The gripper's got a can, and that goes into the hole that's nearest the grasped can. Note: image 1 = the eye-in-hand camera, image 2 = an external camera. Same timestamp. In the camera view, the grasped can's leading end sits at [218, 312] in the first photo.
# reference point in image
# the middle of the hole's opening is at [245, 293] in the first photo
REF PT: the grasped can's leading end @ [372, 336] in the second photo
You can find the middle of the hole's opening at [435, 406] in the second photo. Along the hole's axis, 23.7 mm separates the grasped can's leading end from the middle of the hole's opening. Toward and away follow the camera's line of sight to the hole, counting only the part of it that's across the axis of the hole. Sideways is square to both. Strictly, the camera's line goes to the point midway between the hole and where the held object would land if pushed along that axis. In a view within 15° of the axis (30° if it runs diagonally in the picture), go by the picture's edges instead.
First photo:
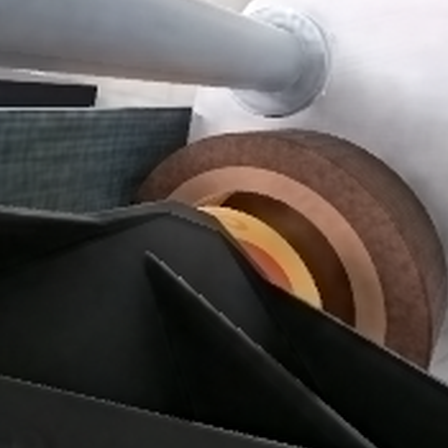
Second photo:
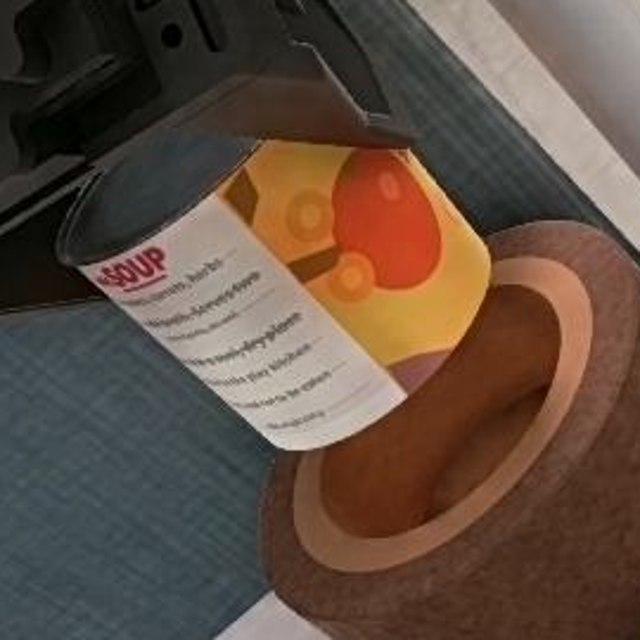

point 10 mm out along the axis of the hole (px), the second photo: [405, 378]
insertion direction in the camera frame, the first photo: [0.60, -0.03, 0.80]
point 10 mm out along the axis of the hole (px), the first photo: [231, 303]
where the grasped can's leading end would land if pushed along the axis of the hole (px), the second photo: [446, 404]
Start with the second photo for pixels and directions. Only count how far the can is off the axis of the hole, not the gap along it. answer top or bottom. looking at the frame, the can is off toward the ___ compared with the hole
top
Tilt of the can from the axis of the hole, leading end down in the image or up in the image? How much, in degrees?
down, 4°
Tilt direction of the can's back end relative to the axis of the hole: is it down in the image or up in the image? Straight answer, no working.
up
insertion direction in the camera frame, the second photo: [0.60, 0.59, 0.53]
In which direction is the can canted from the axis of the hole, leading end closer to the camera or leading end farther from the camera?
closer
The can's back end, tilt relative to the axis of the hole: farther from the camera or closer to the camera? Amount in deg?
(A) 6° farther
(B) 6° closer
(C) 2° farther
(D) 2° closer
C
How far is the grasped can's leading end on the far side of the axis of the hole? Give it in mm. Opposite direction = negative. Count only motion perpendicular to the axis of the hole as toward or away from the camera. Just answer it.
-2.6
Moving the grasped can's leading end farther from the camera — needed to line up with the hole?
yes
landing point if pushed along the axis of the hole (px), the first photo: [253, 289]
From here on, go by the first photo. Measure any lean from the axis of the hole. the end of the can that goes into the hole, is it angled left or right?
right
